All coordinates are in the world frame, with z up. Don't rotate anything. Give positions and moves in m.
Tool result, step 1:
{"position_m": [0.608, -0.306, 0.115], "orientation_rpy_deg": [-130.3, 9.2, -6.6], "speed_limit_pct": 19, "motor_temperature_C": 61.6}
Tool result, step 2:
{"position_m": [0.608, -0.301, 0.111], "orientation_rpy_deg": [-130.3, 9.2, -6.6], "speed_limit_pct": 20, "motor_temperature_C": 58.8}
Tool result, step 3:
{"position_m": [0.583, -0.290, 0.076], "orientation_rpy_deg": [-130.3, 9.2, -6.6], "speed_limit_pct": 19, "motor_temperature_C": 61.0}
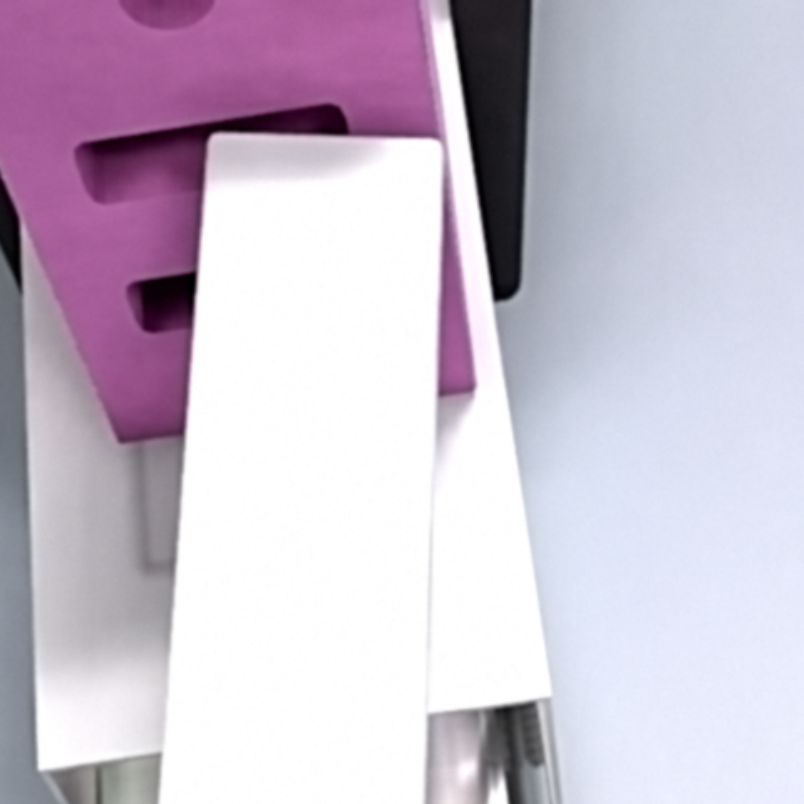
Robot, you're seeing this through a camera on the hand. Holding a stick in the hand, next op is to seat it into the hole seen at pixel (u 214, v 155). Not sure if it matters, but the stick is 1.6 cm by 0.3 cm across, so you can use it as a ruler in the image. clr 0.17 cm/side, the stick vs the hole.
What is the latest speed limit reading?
19%
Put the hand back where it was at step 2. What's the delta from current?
[0.025, -0.011, 0.035]
